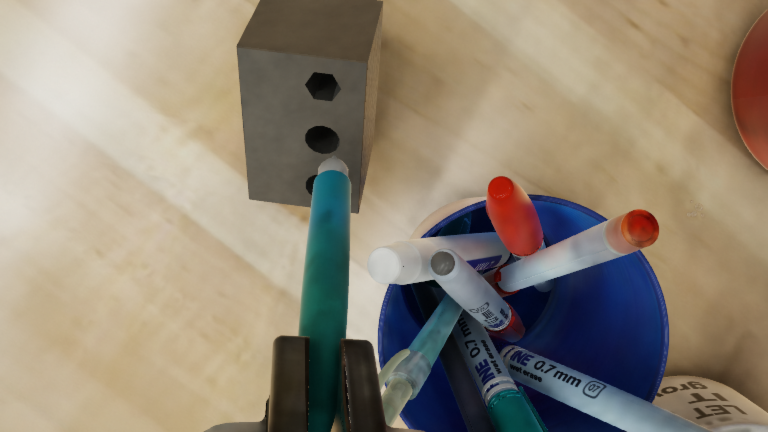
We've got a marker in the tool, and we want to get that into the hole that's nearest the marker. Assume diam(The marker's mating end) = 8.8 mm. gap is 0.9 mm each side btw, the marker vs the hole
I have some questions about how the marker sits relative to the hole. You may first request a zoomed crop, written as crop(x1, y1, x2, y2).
crop(250, 70, 420, 240)
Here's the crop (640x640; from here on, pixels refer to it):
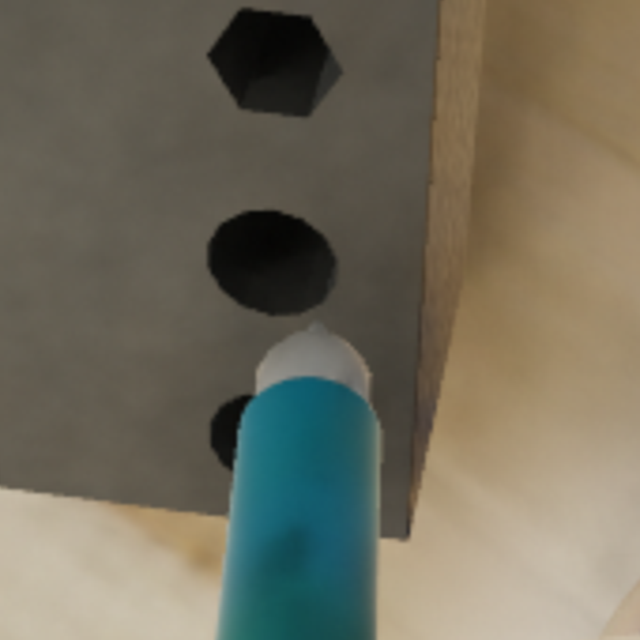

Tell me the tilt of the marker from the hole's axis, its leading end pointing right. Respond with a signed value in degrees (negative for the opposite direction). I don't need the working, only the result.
-5.9

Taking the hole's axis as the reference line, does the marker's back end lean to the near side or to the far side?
Near side

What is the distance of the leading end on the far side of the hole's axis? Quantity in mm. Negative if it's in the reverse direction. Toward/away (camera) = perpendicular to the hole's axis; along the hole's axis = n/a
0.6
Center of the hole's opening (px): [272, 263]
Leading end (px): [317, 326]
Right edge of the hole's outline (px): [336, 282]
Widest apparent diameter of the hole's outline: 134 px
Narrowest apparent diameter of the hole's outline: 102 px
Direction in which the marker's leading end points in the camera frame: [-0.02, -0.61, 0.79]
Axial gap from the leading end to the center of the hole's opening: 5.2 mm
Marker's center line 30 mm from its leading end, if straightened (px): [247, 588]
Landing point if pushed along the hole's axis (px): [328, 286]
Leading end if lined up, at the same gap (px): [260, 303]
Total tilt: 9.5°
